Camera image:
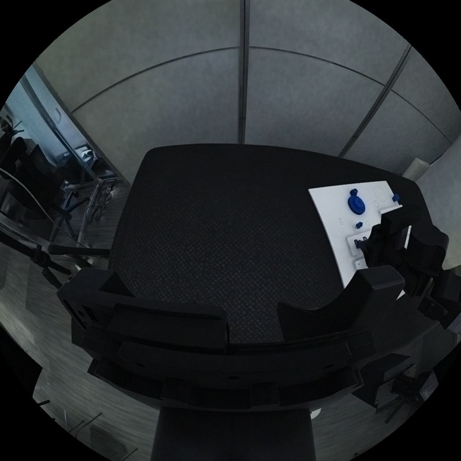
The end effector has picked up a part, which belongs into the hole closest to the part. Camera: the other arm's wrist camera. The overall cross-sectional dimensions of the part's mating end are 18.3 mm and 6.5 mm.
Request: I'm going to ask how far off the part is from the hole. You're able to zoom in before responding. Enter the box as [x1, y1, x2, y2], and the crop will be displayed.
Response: [310, 200, 410, 300]
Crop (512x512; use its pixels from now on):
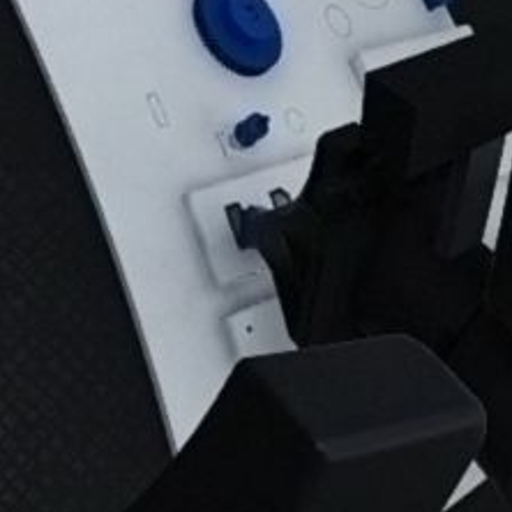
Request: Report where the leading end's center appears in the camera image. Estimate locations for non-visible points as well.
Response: [244, 227]
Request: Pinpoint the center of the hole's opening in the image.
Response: [239, 225]
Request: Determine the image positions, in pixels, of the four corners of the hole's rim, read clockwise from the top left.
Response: [228, 209], [237, 206], [250, 241], [241, 245]
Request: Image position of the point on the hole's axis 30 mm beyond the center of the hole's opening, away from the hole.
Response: [273, 206]
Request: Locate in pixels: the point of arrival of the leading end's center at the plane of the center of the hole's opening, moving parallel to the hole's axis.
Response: [241, 229]
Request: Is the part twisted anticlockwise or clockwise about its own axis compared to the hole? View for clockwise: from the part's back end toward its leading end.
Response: Clockwise
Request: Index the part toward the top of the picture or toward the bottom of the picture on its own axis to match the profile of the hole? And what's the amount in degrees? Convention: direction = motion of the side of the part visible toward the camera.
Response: 22 deg down
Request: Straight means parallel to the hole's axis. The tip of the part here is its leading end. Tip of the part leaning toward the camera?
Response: No
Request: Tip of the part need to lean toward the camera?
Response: Yes
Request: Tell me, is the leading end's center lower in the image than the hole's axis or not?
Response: Yes
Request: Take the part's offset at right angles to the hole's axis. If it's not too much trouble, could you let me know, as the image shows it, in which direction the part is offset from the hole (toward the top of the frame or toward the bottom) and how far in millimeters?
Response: Toward the bottom of the frame, 2 mm
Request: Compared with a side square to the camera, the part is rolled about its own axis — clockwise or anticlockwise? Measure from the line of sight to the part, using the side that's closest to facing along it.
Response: Clockwise
